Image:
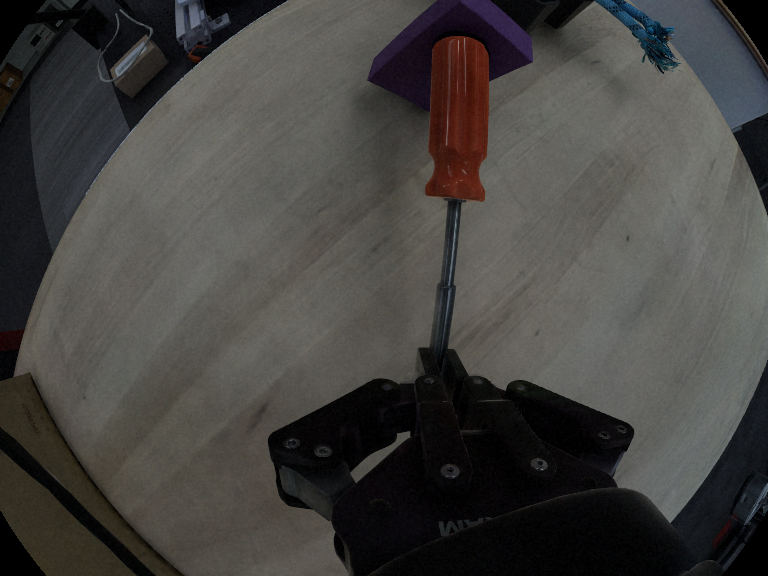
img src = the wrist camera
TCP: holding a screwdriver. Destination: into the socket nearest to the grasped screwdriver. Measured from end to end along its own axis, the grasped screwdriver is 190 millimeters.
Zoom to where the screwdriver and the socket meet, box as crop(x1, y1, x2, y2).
crop(300, 0, 600, 300)
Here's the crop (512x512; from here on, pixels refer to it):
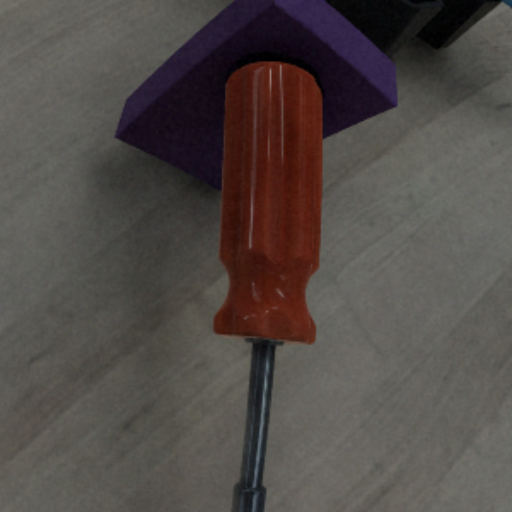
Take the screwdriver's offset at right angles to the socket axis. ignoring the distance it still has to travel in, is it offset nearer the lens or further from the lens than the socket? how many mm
nearer the lens, 7.8 mm
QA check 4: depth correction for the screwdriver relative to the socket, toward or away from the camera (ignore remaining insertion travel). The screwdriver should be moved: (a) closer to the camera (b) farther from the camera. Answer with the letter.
b
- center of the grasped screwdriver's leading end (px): (273, 78)
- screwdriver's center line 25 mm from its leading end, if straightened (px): (266, 133)
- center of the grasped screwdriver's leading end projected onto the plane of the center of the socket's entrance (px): (274, 70)
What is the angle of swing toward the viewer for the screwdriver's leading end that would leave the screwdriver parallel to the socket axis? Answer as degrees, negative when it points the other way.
-16
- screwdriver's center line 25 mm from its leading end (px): (273, 146)
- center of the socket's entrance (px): (274, 86)
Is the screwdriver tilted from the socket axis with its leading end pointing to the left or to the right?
left
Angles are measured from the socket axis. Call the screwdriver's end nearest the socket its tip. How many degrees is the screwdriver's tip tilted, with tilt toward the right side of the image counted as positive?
-6°
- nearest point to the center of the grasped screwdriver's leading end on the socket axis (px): (273, 95)
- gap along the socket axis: 4.2 mm
